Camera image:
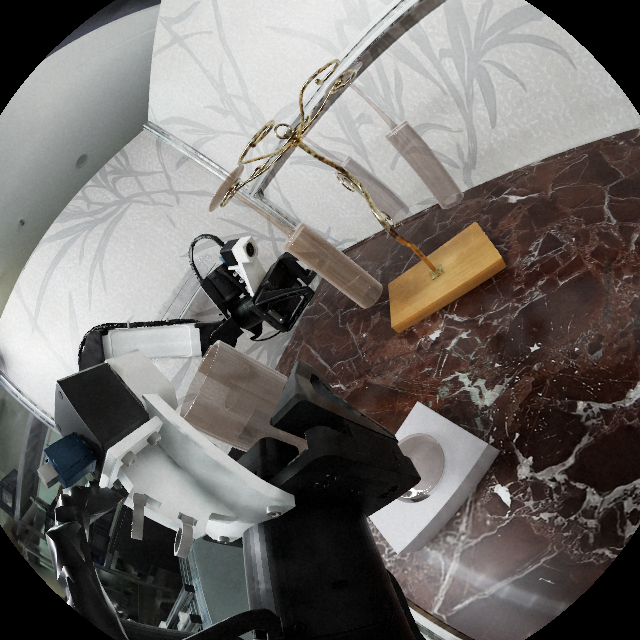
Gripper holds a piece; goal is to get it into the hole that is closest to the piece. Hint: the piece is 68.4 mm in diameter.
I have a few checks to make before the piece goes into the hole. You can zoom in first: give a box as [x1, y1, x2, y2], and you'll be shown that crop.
[170, 230, 540, 600]
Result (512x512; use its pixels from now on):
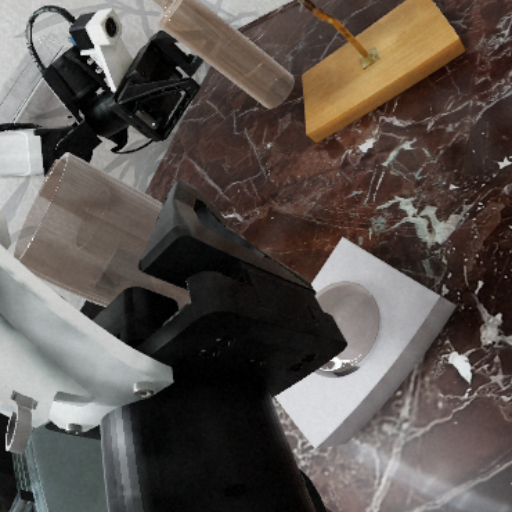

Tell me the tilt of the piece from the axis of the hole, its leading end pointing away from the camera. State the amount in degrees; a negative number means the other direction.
1

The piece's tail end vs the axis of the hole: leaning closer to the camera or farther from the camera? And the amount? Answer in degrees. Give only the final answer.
closer, 1°

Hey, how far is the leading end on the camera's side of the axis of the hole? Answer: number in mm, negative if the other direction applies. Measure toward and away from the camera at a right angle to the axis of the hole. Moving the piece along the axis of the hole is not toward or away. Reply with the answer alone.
4.9

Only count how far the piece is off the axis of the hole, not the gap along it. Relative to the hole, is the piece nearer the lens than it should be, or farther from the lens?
Nearer

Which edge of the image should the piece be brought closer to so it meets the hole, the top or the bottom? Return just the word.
bottom

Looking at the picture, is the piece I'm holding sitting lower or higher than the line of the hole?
higher

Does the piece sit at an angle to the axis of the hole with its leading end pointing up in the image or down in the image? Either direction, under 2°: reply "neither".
neither

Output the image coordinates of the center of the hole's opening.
(337, 330)

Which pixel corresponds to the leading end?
(337, 326)

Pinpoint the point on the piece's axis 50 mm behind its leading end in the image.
(295, 314)

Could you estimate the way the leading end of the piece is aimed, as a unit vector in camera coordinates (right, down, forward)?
[0.76, 0.52, 0.40]

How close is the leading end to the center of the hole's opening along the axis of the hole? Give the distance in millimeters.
9.5 mm

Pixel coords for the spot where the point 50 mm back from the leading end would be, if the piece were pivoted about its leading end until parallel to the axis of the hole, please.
(294, 313)

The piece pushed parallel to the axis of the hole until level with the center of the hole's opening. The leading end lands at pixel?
(344, 328)
